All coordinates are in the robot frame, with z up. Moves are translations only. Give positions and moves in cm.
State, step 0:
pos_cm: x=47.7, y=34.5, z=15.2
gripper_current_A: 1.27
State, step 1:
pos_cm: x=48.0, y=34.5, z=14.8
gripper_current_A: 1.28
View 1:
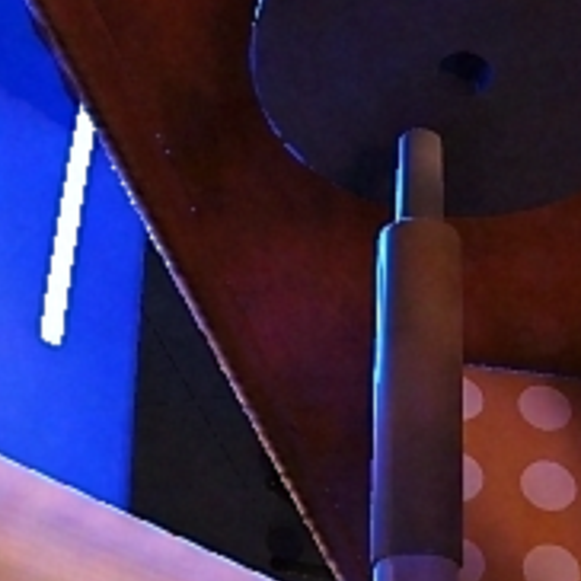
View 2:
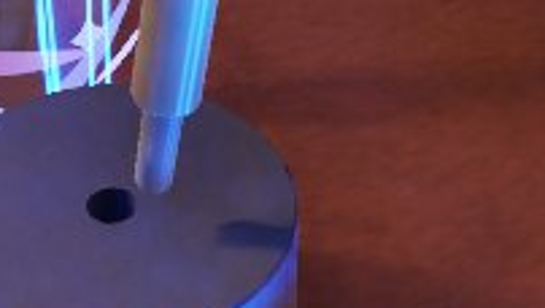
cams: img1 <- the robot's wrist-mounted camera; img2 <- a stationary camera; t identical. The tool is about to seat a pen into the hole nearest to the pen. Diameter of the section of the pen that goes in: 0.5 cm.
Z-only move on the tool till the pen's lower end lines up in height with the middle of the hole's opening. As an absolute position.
x=48.0, y=34.5, z=14.1
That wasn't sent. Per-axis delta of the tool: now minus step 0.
x=0.3, y=0.0, z=-0.4
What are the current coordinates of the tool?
x=48.0, y=34.5, z=14.8
